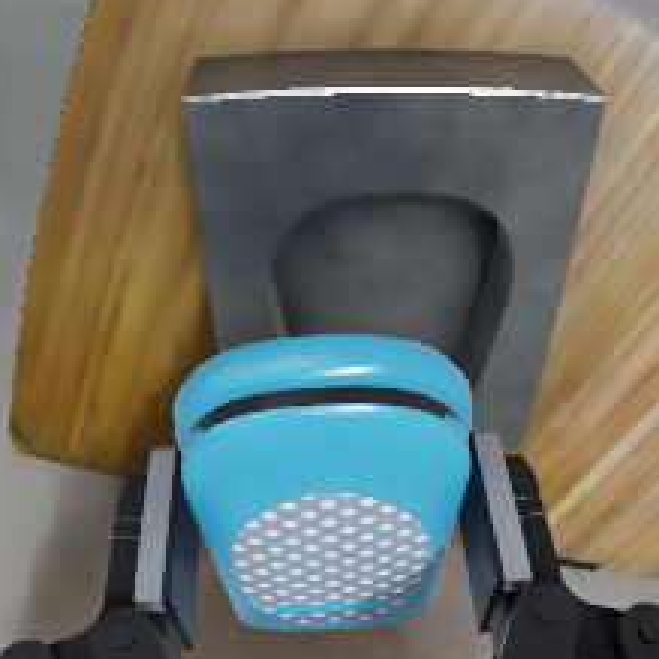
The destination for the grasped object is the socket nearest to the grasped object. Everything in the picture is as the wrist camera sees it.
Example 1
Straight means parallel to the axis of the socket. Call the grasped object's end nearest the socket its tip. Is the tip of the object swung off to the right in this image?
Yes.
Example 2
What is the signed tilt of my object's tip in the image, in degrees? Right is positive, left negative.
2°
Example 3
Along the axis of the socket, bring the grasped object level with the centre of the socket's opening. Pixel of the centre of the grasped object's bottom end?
(315, 325)
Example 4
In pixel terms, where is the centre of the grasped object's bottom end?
(323, 442)
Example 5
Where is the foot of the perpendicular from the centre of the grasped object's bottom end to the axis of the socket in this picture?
(410, 438)
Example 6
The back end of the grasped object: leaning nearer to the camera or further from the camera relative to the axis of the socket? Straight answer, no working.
further
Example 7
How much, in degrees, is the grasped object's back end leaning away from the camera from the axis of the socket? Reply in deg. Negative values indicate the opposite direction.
10
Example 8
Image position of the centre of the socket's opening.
(390, 322)
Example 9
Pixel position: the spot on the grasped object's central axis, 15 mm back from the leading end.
(327, 506)
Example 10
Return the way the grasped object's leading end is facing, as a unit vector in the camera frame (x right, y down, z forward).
[-0.08, -0.86, 0.50]
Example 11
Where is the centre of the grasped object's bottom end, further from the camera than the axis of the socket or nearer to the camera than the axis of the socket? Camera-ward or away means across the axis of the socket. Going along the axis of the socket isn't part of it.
nearer
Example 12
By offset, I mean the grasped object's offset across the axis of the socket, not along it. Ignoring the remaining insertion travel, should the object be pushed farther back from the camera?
Yes.
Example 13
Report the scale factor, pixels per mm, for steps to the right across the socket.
4.0
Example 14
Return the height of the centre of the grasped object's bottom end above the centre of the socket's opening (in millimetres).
39.0
